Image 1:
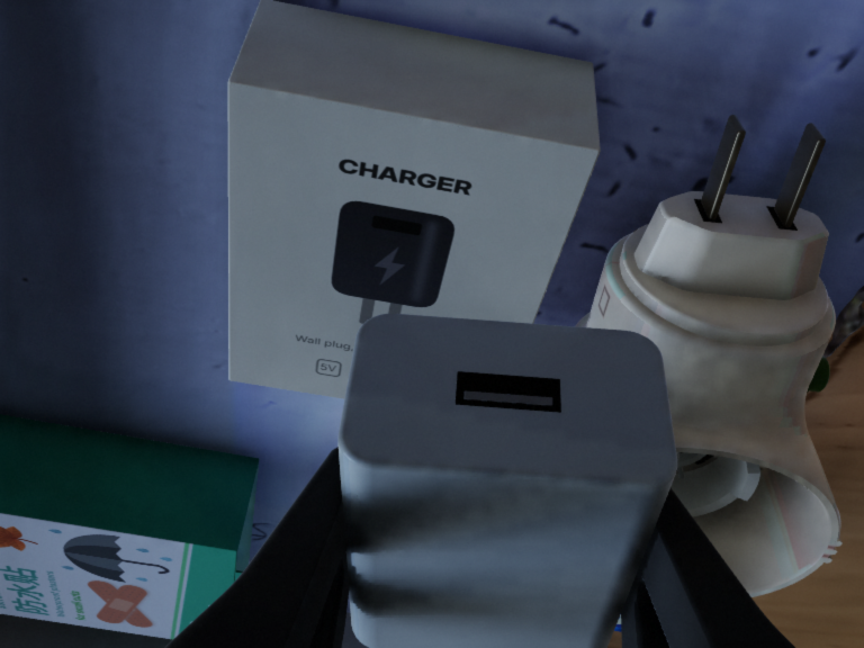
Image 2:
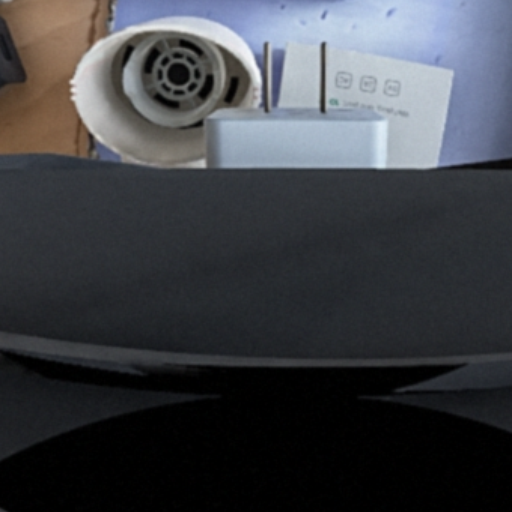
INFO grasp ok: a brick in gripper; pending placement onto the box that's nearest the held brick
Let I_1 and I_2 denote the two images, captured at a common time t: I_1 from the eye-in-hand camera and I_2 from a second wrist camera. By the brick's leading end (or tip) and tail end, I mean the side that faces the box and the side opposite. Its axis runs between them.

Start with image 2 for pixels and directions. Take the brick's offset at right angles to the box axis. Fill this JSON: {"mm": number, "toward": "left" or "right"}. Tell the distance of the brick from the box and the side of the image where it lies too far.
{"mm": 19.9, "toward": "left"}
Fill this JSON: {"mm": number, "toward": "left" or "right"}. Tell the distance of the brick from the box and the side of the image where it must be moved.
{"mm": 19.9, "toward": "right"}
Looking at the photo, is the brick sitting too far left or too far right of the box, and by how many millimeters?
Too far left, 19.9 mm
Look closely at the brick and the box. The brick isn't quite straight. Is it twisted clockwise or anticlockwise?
anticlockwise
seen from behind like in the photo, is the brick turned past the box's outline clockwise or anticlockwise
anticlockwise
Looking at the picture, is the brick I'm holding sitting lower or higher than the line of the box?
lower
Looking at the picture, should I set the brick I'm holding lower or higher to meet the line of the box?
higher
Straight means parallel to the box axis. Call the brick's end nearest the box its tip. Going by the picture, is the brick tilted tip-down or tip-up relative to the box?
tip-up
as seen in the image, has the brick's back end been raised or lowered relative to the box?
it's been lowered.
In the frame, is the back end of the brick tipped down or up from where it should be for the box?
down
